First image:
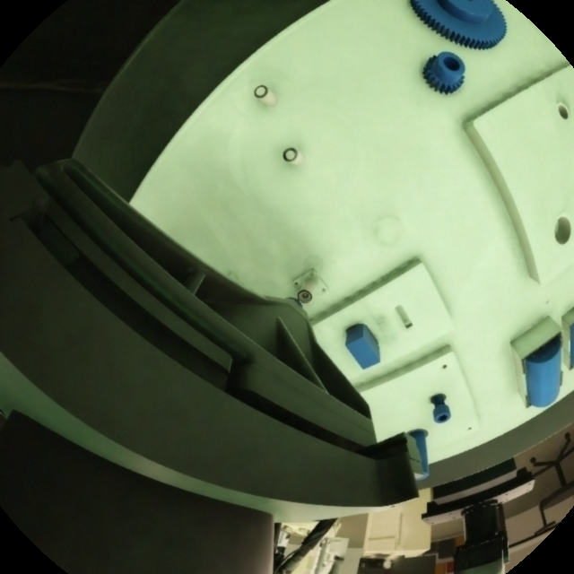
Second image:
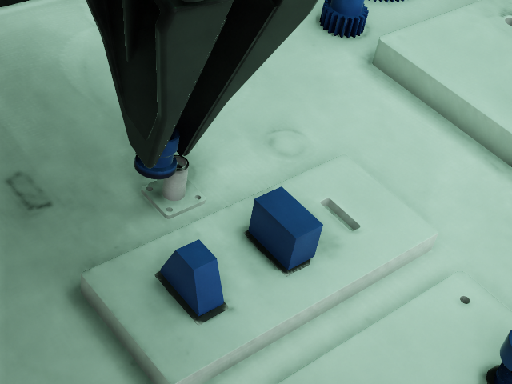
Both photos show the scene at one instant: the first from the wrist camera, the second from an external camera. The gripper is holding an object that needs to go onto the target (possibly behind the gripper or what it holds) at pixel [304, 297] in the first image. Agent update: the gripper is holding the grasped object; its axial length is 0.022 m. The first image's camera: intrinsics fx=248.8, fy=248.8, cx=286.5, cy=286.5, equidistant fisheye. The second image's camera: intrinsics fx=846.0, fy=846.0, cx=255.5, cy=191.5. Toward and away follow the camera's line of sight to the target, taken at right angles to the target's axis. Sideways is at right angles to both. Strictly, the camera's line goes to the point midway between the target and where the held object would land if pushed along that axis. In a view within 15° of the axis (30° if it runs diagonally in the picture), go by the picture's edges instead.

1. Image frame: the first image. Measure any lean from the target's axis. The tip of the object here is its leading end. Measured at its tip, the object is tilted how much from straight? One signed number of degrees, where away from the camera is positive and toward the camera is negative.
+6.6°
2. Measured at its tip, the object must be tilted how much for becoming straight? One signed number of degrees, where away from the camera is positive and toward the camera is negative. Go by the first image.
-6.6°
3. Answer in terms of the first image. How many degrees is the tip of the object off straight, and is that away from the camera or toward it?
6.6°, away from the camera
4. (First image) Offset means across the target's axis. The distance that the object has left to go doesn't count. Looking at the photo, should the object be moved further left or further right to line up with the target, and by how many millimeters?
Further right, 4 mm
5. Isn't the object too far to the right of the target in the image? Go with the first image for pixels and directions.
No
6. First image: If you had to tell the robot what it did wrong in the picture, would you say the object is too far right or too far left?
I'd say it's too far left.
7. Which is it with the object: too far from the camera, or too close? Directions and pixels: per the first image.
Too far from the camera, 10 mm.
